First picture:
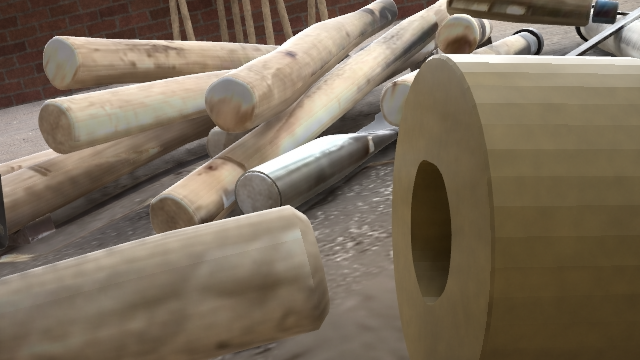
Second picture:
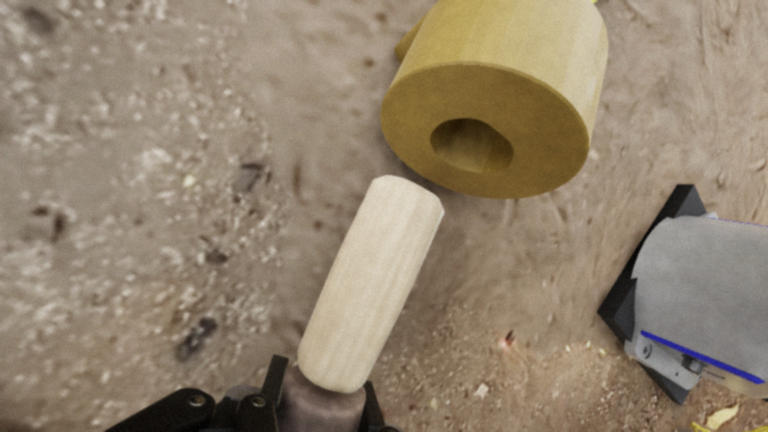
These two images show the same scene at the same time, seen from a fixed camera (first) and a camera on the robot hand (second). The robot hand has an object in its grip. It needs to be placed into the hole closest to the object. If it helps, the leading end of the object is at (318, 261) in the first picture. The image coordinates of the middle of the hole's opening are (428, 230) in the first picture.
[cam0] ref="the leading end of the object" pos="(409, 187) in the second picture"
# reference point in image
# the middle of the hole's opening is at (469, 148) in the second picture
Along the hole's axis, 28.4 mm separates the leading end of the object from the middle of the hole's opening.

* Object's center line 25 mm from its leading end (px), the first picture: (236, 283)
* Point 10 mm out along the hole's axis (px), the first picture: (392, 230)
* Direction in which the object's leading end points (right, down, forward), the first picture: [0.96, -0.23, 0.18]
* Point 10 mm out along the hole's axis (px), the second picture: (463, 165)
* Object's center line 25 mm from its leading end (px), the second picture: (390, 235)
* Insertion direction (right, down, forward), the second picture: [0.38, -0.87, 0.31]
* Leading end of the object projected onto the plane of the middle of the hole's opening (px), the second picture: (429, 140)
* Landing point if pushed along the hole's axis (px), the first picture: (412, 260)
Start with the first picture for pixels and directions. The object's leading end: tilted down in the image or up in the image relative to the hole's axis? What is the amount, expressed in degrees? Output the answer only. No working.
14 deg up
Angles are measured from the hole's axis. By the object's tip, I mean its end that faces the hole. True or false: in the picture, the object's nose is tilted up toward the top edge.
True
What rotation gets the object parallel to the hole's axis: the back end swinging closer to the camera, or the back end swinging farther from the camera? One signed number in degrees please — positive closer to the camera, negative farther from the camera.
-3
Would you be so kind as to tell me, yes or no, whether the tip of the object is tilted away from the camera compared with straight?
Yes
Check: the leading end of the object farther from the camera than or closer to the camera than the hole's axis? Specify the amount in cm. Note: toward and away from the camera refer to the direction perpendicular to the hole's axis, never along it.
1.9 cm farther
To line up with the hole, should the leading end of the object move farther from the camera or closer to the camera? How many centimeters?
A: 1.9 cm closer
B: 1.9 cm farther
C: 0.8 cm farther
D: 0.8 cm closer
A
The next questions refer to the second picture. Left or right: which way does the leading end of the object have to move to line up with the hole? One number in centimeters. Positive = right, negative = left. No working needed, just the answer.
2.0
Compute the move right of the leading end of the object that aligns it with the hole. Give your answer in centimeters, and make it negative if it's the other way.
2.0
